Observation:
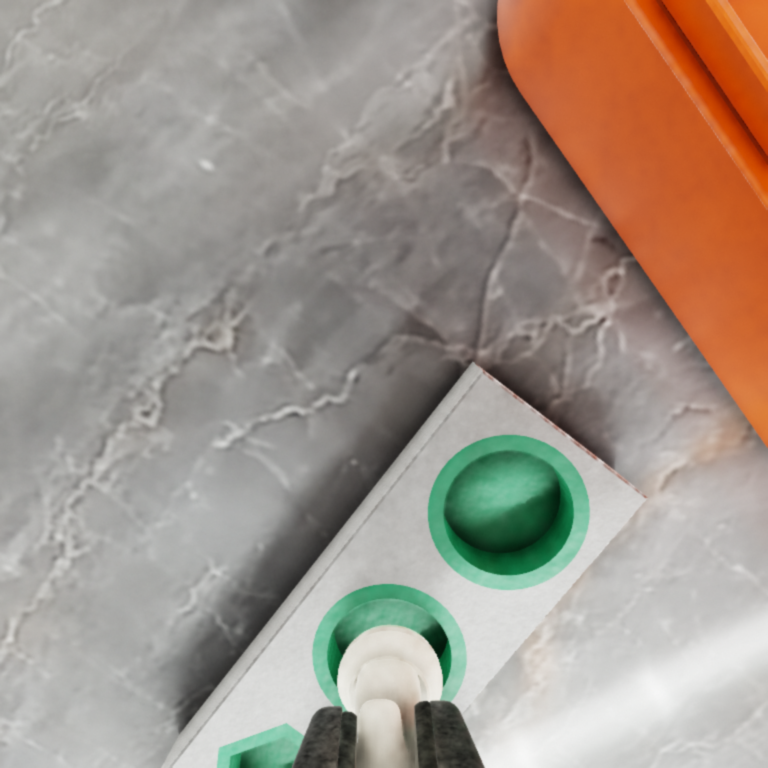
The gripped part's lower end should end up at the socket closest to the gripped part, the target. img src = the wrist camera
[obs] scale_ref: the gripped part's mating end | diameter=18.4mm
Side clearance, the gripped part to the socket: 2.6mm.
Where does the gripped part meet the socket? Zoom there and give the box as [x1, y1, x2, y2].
[220, 428, 560, 768]
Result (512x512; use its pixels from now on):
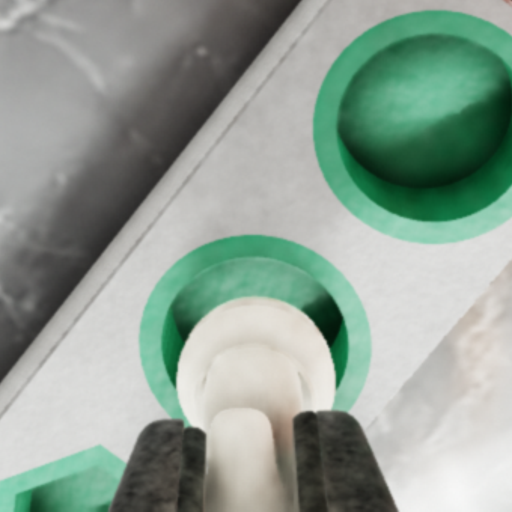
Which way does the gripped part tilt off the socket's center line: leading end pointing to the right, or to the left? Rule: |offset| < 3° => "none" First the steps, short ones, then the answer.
Leading end at (257, 360)
20 mm back along its center line: (250, 481)
If it were straight, that would be at (249, 474)
The difference has a component of 1.1 px to the right
At about 10.06 px/mm, that's 1.1 / 10.06 = 0.1 mm
Its back end leans asin(0.1 / 20) = 0° that way
Final answer: none
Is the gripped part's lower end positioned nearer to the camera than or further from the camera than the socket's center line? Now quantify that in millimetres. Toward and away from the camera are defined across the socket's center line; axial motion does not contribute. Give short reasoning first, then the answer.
Leading end at (257, 360), socket at (254, 345)
Gap along the axis ≈ 5.6 mm
Pushed straight in, it lands at (258, 334)
Its miss has a component of 11.3 px nearer to the camera
Scale that way ≈ 7.43 px/mm
Offset = 11.3 / 7.43 = 1.5 mm
Final answer: 1.5 mm nearer
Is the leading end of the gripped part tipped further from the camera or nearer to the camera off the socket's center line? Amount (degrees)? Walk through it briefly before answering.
Leading end at (257, 360)
20 mm back along its center line: (250, 481)
If it were straight, that would be at (249, 474)
The difference has a component of 7.5 px further from the camera
At about 9.25 px/mm, that's 7.5 / 9.25 = 0.8 mm
Its back end leans asin(0.8 / 20) = 2° that way, so its leading end points nearer to the camera
Final answer: 2° nearer
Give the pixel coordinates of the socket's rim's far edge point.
(248, 432)
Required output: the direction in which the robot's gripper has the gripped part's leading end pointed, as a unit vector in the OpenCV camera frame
[0.04, -0.16, 0.99]
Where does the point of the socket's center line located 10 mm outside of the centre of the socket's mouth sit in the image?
(251, 393)
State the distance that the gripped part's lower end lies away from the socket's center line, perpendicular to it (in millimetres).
1.6
